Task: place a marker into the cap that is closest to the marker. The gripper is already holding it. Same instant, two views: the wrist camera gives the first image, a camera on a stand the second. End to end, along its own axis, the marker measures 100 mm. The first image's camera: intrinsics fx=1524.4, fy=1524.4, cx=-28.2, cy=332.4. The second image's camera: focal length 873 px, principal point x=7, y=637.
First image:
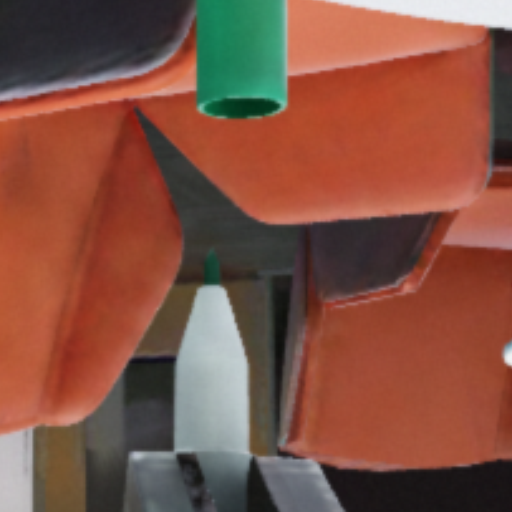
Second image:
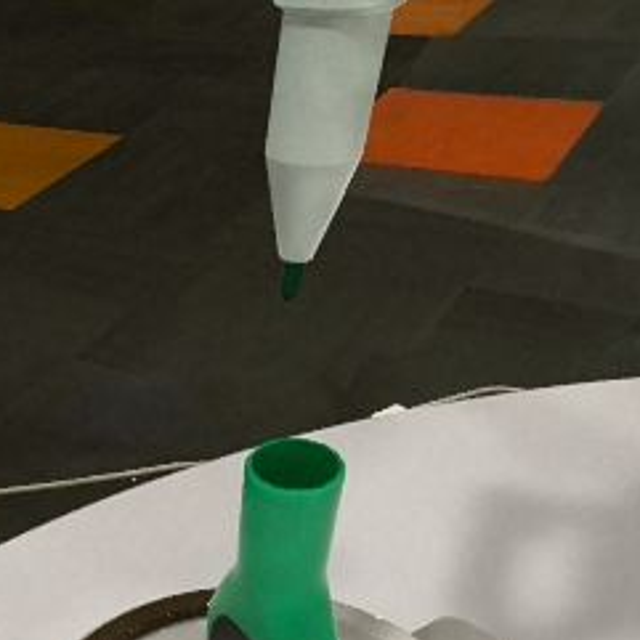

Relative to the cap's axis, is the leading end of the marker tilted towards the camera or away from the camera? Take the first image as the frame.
Away
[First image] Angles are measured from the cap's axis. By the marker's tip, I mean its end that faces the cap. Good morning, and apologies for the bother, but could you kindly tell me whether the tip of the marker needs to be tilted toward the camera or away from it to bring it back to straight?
Toward
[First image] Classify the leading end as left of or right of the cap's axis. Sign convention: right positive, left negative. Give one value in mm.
-3.5
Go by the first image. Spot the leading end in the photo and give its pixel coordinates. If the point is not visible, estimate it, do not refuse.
x=211, y=247
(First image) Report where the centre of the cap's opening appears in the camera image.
x=241, y=107
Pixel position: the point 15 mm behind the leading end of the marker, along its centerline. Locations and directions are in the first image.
x=211, y=371
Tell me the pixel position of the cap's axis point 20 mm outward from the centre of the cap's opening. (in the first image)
x=242, y=273
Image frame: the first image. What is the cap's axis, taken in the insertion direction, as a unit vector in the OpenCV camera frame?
[0.02, -0.99, 0.12]
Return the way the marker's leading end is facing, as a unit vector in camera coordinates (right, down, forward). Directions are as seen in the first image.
[0.04, -0.98, 0.21]
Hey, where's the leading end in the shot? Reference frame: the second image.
x=286, y=309
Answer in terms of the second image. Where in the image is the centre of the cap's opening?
x=295, y=464
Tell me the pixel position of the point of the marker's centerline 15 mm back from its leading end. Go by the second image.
x=315, y=140
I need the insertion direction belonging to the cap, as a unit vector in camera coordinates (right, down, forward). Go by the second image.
[0.12, 0.69, 0.71]
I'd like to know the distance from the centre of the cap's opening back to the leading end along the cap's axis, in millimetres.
16.8
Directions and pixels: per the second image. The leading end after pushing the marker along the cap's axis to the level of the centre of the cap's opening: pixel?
x=270, y=451
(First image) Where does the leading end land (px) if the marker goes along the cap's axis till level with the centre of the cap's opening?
x=211, y=108
